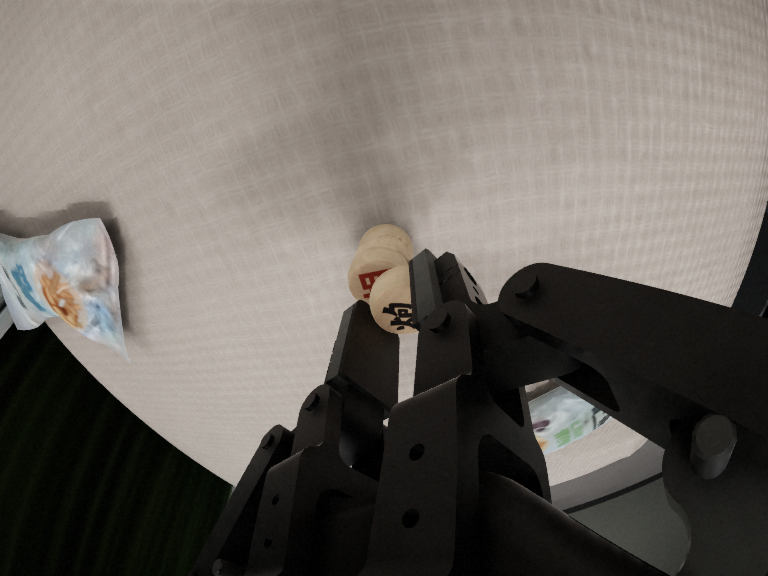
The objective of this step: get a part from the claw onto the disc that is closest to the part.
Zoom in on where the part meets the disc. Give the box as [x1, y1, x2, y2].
[310, 170, 510, 370]
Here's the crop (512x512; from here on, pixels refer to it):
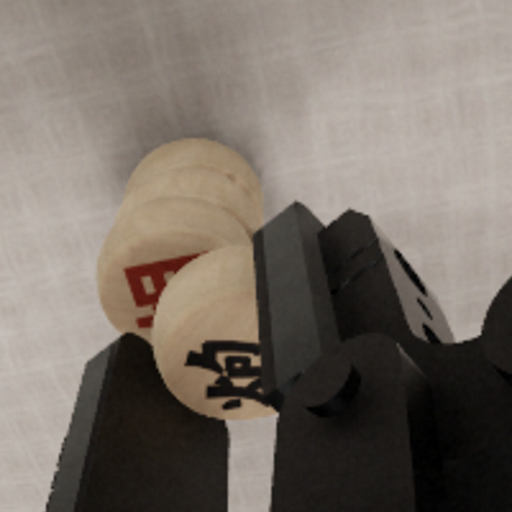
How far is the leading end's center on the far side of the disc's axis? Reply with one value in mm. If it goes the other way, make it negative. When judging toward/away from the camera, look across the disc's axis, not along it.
-2.4
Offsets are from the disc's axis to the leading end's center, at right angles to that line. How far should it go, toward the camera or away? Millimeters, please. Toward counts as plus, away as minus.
-2.4 mm
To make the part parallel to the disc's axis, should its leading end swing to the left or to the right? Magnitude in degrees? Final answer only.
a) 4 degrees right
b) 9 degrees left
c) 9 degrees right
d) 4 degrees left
a
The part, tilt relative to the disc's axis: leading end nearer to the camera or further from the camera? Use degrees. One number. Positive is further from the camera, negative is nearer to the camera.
0
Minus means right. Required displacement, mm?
8.9 mm
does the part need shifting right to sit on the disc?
no
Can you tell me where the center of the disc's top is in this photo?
[176, 297]
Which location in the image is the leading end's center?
[239, 310]
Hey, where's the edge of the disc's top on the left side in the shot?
[97, 299]
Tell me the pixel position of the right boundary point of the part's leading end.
[322, 304]
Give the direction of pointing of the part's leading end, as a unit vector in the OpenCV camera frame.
[-0.07, -0.61, 0.79]
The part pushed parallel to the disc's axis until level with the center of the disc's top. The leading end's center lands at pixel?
[237, 283]
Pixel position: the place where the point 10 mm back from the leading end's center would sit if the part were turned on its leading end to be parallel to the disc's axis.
[242, 358]
